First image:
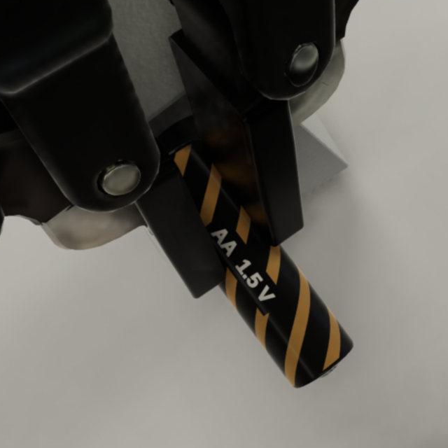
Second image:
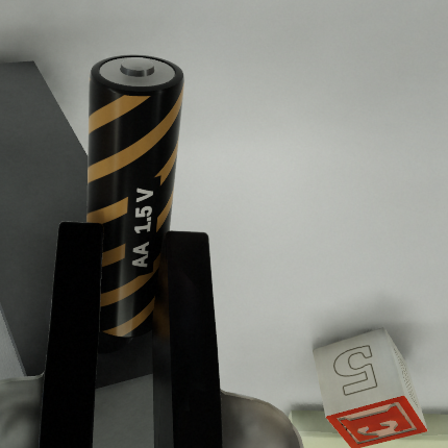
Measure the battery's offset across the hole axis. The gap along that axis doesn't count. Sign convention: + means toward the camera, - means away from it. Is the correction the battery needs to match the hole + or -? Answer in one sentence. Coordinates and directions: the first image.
The correction is -.
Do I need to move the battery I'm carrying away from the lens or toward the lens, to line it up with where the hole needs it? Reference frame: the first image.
I need to move it away from the lens.
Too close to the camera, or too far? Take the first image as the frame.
Too close.
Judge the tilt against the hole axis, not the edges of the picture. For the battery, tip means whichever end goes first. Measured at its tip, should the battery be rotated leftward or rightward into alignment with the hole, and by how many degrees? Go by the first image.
Rightward, 7.5°
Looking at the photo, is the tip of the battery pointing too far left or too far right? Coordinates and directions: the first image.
It's pointing too far left.
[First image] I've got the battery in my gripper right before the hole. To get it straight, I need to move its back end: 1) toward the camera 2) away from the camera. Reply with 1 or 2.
1
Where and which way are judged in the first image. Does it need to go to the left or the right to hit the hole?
right
